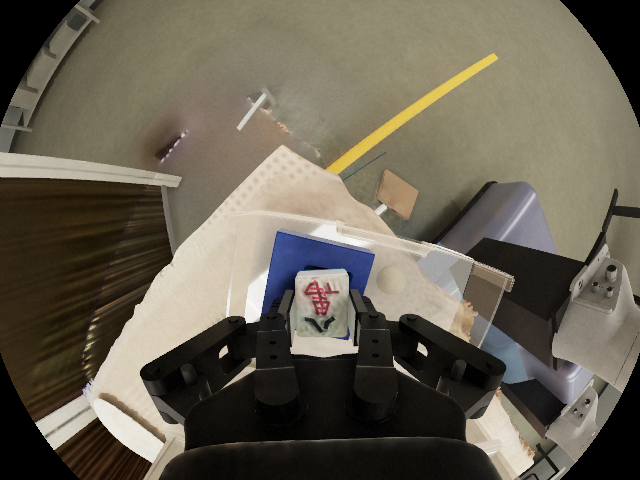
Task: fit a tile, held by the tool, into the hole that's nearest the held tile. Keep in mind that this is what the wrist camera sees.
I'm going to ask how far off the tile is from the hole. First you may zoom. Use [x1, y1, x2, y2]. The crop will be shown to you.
[260, 230, 390, 360]
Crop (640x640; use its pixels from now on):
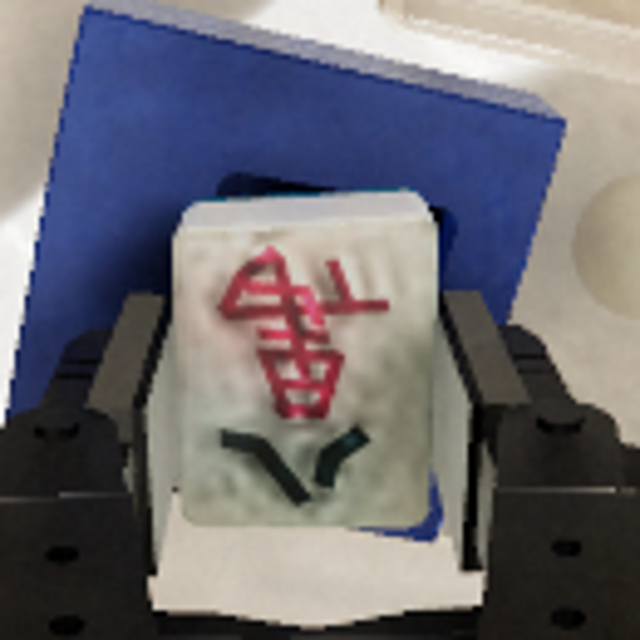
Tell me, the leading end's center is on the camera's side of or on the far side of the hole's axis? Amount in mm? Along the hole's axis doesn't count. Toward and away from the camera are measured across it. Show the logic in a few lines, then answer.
Leading end at (303, 335), hole at (306, 330)
Gap along the axis ≈ 1.8 mm
Pushed straight in, it lands at (303, 330)
Its miss has a component of 0.2 px towards the camera
Scale that way ≈ 6.29 px/mm
Offset = 0.2 / 6.29 = 0.0 mm
Final answer: 0.0 mm
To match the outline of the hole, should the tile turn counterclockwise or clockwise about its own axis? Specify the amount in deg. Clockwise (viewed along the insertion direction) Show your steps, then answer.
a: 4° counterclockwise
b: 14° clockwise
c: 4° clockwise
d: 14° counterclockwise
Across its leading end, its midline runs from (186, 334) to (419, 334)
Matched to the hole, that would run from (189, 308) to (415, 359)
So it's rolled about 14° counterclockwise
Final answer: b
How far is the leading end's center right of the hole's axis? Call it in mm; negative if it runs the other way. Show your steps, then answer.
Leading end at (303, 335), hole at (306, 330)
Gap along the axis ≈ 1.8 mm
Pushed straight in, it lands at (303, 330)
Its miss has a component of 2.8 px left
Scale that way ≈ 6.86 px/mm
Offset = 2.8 / 6.86 = 0.4 mm
Final answer: -0.4
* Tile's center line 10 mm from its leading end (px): (304, 359)
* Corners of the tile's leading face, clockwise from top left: (183, 186), (423, 186), (415, 470), (191, 471)
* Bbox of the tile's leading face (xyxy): [183, 186, 423, 471]
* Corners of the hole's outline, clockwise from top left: (223, 158), (461, 213), (380, 484), (159, 437)
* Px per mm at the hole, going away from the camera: 6.3
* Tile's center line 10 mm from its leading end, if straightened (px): (304, 362)
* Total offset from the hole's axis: 0.4 mm
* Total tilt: 3°
